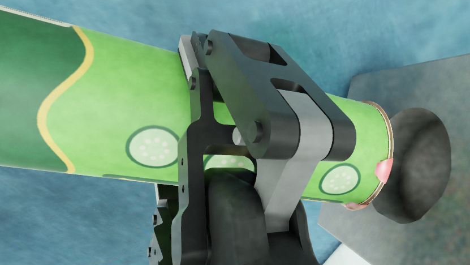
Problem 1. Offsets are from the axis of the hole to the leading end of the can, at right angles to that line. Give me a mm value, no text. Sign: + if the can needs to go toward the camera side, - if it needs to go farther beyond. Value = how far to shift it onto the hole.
19

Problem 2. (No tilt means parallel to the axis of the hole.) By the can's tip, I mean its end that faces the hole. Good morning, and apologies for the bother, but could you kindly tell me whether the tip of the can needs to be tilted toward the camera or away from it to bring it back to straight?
Toward

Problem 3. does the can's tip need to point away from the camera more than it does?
no

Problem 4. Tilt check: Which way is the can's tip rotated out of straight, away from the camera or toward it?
The tip is rotated 3° away from the camera.

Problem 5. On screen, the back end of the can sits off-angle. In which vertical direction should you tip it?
Up

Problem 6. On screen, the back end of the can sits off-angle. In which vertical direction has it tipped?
Down

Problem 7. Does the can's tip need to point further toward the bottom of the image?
Yes
